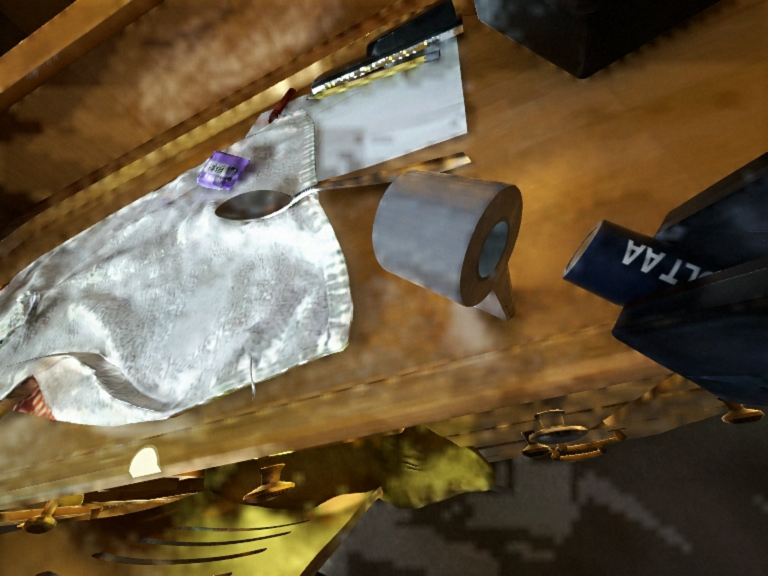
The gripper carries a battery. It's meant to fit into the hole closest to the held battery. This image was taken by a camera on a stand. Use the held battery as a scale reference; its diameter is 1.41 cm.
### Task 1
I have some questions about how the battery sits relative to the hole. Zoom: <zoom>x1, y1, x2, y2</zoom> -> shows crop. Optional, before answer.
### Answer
<zoom>430, 20, 760, 350</zoom>
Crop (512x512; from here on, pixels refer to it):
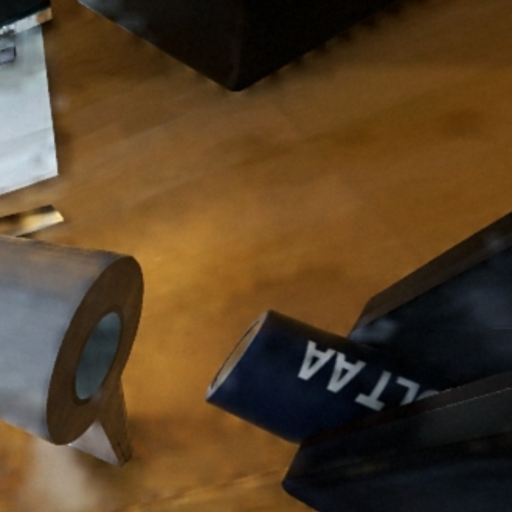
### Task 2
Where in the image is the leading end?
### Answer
[232, 355]
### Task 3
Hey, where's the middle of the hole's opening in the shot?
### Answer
[98, 357]
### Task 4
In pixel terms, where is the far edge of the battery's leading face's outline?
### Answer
[226, 354]
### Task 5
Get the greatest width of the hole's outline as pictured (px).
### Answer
92 px
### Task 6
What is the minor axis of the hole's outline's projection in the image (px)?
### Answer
31 px
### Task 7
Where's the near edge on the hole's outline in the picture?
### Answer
[82, 354]
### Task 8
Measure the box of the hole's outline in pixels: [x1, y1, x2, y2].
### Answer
[75, 312, 120, 399]
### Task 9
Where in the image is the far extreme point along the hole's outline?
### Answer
[112, 359]
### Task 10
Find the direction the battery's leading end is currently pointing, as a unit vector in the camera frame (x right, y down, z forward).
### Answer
[-0.79, -0.50, 0.35]
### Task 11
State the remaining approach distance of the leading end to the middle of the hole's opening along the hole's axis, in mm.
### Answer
18.6 mm
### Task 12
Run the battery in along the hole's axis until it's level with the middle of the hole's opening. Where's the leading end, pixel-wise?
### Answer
[102, 322]
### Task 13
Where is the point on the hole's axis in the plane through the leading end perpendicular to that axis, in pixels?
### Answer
[218, 393]
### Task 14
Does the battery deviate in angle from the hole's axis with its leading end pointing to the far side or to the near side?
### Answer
near side
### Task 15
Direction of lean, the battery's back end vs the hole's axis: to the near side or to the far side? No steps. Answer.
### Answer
far side
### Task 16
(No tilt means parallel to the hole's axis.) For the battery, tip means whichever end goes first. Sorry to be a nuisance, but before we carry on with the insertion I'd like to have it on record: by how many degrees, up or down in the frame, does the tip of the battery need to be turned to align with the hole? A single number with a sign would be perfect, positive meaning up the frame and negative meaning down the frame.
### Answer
-10°
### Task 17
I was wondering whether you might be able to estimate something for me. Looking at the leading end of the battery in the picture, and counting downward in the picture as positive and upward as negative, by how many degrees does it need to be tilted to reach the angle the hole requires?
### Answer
+10°
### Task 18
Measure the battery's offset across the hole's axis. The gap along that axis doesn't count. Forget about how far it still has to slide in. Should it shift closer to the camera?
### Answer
No
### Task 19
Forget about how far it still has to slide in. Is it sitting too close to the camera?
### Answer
Yes
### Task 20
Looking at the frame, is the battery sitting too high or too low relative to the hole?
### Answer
Too high
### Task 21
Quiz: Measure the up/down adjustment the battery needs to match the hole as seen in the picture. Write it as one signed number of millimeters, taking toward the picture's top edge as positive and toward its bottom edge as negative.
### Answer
-5.6 mm
